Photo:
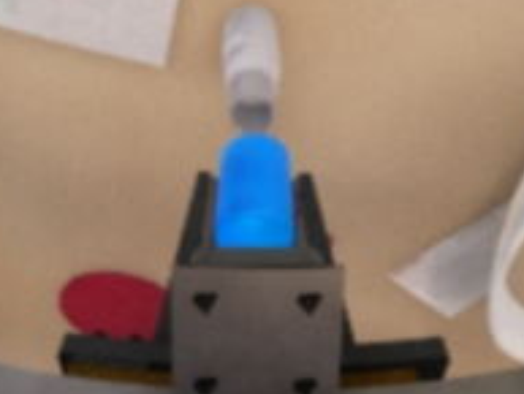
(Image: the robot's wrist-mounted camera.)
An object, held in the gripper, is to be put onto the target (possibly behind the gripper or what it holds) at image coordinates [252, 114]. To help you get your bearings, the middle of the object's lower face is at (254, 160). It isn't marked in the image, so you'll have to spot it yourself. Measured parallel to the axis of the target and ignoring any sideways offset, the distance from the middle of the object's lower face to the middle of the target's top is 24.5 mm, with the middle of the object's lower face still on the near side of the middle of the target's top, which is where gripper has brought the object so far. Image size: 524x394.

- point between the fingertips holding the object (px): (254, 205)
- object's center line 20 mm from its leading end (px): (254, 200)
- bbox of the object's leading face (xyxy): [220, 133, 289, 185]
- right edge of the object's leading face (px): (289, 160)
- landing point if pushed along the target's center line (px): (254, 121)

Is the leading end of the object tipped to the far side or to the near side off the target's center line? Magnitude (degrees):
3° to the near side

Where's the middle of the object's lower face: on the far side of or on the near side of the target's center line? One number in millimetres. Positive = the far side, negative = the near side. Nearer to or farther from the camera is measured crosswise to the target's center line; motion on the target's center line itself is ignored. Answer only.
3.3
